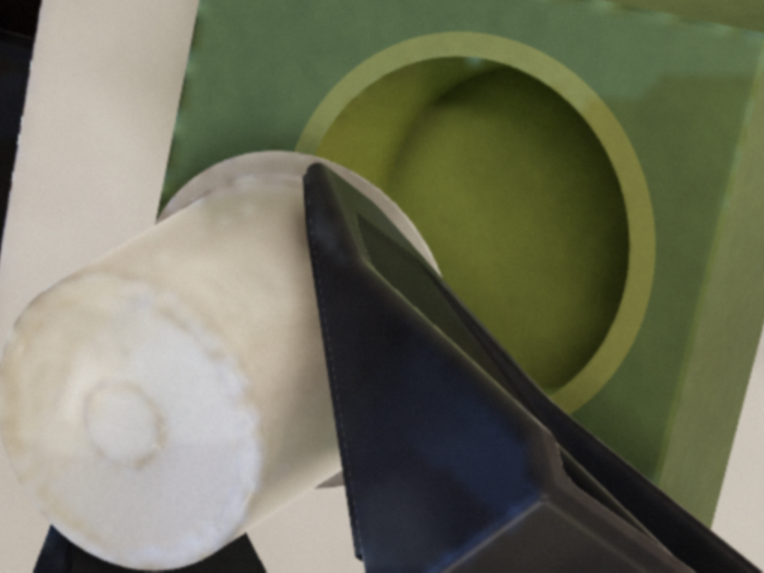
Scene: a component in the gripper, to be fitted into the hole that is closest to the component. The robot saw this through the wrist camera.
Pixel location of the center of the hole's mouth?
(453, 236)
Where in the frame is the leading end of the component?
(288, 321)
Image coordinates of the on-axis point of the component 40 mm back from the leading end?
(142, 410)
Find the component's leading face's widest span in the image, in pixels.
348 px
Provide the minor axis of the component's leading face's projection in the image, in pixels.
298 px
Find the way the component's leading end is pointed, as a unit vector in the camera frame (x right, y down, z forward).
[0.41, -0.15, 0.90]
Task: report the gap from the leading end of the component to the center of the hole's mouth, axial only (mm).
8.2 mm
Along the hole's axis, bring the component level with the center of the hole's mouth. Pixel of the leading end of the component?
(318, 314)
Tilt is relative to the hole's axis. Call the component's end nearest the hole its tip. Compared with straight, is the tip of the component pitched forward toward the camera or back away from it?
The tip is pitched back away from the camera.
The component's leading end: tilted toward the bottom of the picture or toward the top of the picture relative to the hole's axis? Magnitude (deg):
up, 10°
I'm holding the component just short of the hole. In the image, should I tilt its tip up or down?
Down
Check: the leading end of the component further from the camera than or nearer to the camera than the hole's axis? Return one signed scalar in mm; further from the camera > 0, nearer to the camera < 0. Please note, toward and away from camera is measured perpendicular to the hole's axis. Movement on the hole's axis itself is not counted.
24.7
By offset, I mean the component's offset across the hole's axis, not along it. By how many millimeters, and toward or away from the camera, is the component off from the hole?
24.7 mm away from the camera.
